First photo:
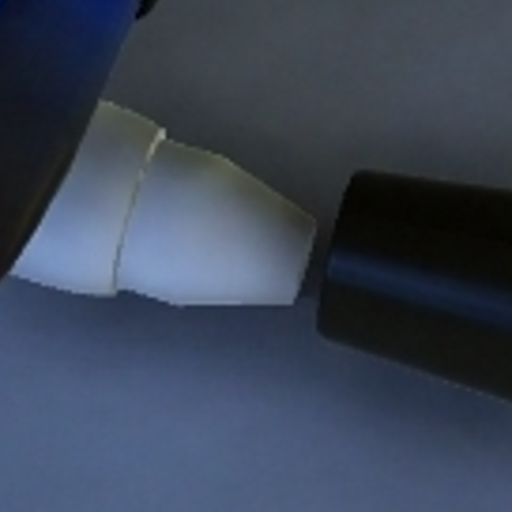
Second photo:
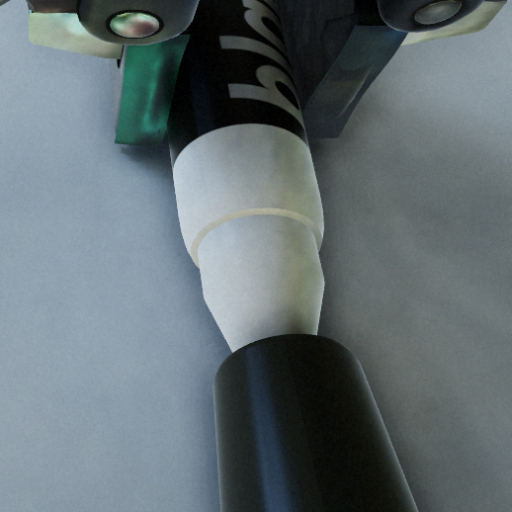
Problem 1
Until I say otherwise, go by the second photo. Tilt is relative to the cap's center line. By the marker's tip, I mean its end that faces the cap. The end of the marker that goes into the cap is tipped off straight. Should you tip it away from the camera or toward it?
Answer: toward

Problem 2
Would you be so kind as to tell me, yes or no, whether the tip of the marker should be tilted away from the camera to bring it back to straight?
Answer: No

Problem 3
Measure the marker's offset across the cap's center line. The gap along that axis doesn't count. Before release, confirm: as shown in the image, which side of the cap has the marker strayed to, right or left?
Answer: Left

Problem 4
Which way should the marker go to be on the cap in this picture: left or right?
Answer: right

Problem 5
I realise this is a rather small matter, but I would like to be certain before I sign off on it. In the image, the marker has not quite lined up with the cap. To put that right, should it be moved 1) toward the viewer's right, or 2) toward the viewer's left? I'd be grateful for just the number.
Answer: 1

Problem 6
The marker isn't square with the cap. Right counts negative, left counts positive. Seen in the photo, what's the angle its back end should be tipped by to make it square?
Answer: 1.9°

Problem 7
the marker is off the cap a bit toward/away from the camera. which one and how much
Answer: away, 2.3 mm

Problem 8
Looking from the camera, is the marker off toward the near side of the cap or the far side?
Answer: Far side

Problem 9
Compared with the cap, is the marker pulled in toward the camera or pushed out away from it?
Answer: Pushed out
